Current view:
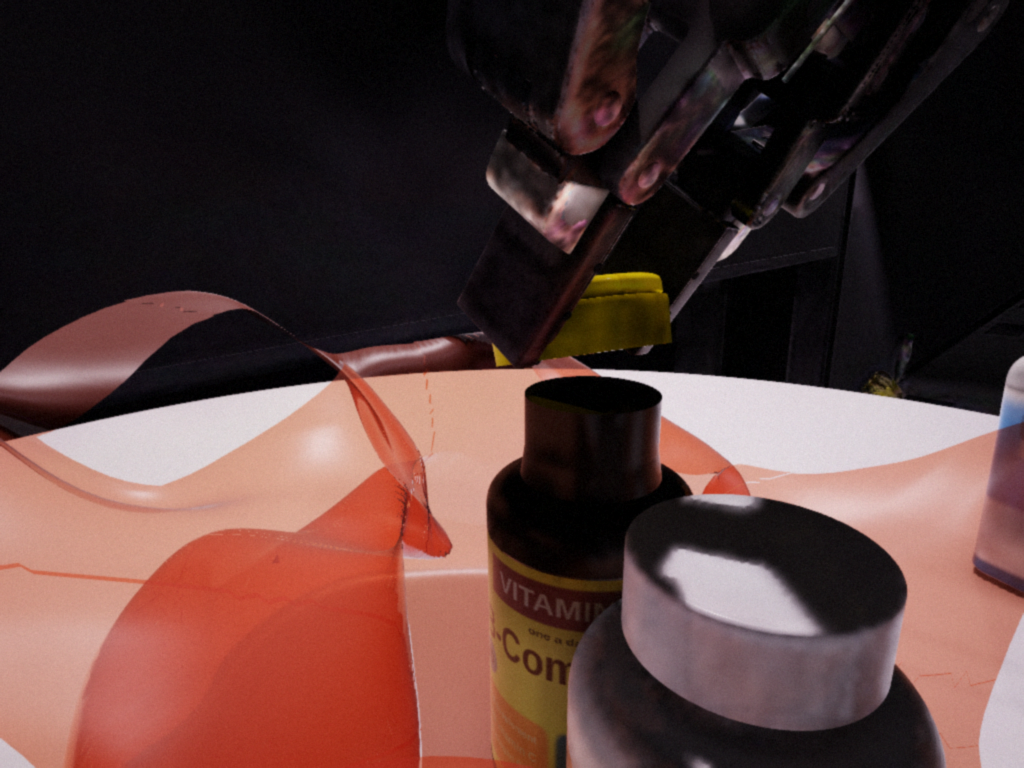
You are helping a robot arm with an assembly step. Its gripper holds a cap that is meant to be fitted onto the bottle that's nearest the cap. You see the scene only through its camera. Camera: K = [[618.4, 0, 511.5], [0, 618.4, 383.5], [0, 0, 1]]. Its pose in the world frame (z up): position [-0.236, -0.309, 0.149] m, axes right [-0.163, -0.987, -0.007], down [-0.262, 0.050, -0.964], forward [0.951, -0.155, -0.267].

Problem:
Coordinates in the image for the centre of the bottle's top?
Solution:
(592,393)
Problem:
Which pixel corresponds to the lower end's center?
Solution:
(582,354)
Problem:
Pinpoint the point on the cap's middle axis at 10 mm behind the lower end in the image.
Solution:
(576,310)
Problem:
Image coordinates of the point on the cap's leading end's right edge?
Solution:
(671,342)
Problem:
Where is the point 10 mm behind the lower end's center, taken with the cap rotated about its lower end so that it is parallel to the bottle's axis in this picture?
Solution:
(583,310)
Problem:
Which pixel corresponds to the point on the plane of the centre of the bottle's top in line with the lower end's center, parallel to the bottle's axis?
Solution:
(581,392)
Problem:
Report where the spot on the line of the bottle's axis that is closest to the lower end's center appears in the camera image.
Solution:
(593,355)
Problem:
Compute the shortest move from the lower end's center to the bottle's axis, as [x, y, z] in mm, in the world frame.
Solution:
[-1.2, -2.1, 0.0]
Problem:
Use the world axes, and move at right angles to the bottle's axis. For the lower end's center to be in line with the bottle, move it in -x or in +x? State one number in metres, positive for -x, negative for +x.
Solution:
0.0012
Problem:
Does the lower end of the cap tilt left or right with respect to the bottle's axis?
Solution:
Right
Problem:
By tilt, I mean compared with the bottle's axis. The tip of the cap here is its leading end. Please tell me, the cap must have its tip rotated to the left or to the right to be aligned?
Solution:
To the left.
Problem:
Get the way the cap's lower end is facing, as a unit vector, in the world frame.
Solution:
[-0.25, -0.09, -0.96]
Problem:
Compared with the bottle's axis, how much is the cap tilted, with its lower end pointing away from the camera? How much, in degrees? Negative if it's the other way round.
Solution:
-13
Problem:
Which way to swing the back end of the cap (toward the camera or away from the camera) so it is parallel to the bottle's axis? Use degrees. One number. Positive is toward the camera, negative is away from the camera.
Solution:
13
